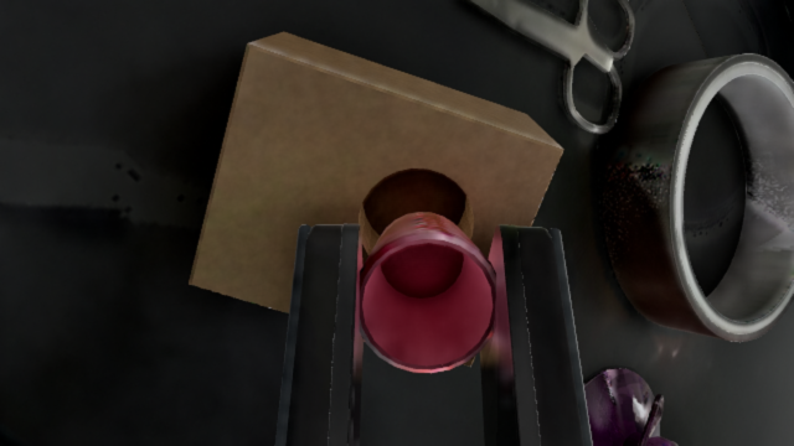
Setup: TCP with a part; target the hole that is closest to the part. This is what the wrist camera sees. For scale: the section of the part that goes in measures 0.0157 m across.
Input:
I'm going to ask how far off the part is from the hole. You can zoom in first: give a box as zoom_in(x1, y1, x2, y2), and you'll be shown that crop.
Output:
zoom_in(280, 130, 540, 390)
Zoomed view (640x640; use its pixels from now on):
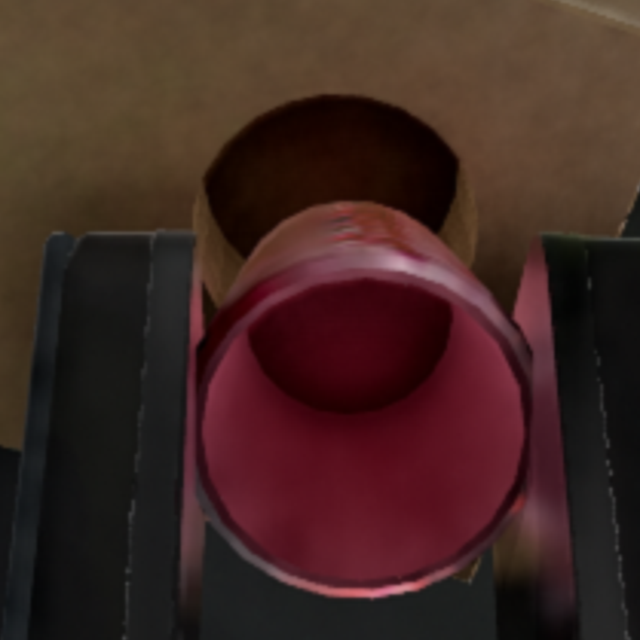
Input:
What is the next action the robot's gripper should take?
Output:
Swing the part's tail end 6° away from the viewer, pivoting on its leading end. Shift the part 2.8 mm toward the viewer. Then guide it straight in.
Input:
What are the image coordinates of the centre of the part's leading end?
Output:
(348, 307)
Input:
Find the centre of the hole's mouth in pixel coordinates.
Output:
(334, 232)
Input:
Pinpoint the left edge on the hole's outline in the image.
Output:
(191, 243)
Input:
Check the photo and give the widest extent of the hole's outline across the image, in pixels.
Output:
287 px
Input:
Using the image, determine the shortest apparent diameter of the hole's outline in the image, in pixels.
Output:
267 px
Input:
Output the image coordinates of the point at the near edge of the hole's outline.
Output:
(324, 93)
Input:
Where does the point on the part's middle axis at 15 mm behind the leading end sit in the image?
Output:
(359, 394)
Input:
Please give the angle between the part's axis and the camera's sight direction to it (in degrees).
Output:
17°
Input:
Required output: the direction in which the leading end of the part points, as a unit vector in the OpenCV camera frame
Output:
[0.00, -0.24, 0.97]
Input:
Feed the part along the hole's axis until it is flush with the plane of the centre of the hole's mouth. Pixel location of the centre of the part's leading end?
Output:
(345, 274)
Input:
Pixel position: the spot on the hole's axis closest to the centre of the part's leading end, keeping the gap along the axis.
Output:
(336, 263)
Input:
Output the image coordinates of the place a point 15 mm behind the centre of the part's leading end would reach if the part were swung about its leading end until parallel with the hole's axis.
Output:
(357, 423)
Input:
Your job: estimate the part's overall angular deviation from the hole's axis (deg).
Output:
6°
